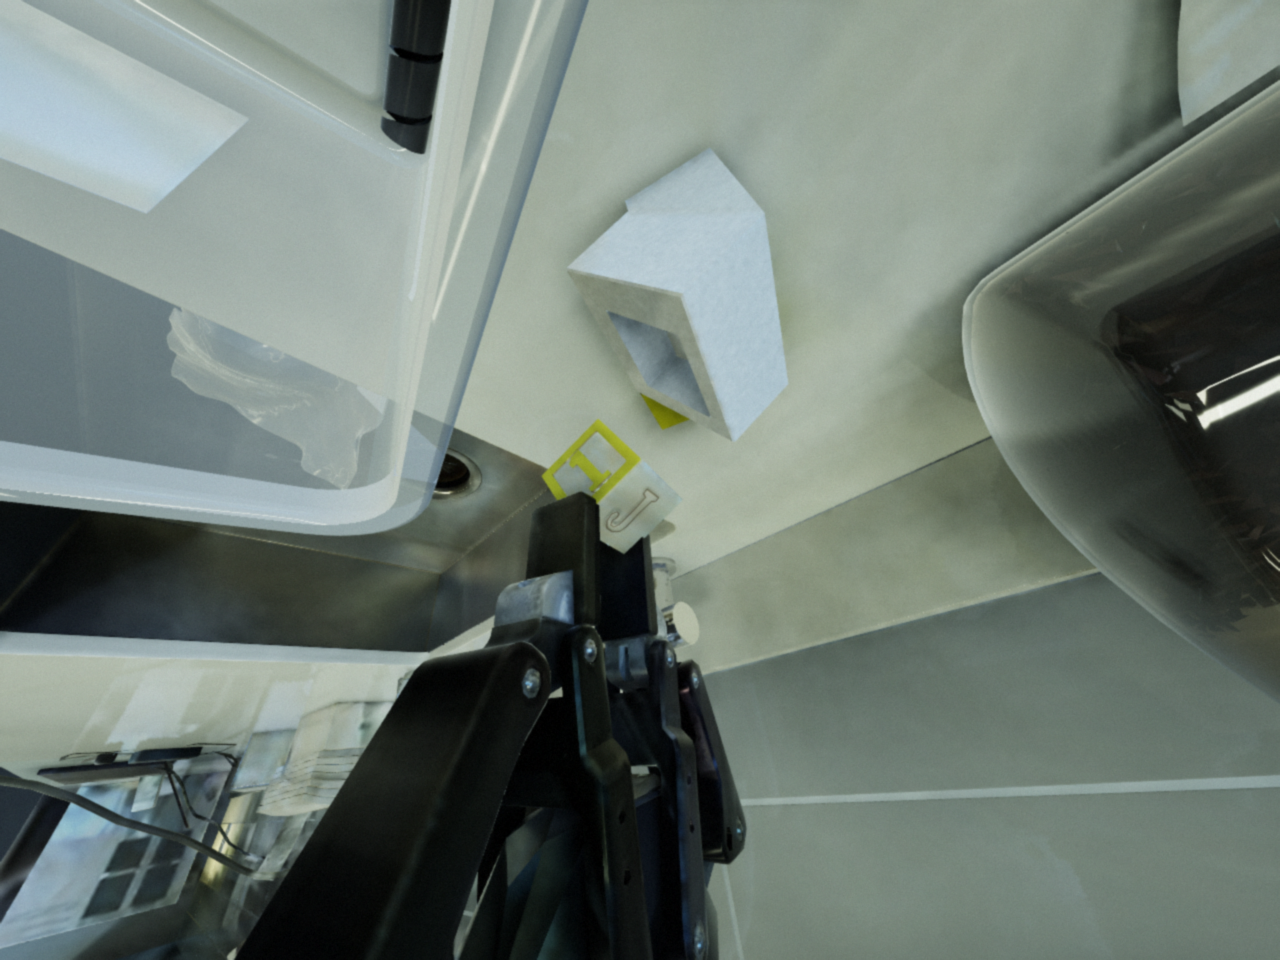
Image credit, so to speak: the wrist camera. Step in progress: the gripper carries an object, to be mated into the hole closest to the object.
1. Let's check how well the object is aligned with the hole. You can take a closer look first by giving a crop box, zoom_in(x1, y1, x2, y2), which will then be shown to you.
zoom_in(470, 190, 810, 530)
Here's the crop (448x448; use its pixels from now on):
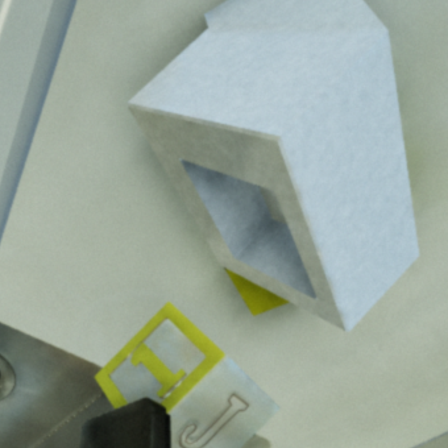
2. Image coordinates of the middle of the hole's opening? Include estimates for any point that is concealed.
(250,230)
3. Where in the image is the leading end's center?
(225,355)
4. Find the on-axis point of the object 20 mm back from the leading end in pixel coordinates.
(174,408)
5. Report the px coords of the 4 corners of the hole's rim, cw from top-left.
(179,158), (273,189), (318,300), (234,258)
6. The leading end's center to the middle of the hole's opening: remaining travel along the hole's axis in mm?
26 mm
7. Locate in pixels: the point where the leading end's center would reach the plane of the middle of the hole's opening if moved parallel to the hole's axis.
(288,289)
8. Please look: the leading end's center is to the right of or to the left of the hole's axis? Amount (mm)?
Right, 18 mm
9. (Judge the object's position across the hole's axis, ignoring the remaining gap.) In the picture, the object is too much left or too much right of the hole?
Too much right
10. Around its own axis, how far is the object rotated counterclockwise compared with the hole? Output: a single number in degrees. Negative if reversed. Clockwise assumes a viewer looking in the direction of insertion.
3
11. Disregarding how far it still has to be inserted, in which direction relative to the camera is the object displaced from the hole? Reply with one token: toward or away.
away
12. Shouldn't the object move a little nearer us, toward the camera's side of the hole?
Yes
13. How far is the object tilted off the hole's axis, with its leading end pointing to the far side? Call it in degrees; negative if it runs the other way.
-9
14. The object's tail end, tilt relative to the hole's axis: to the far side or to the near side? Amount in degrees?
Far side, 9°
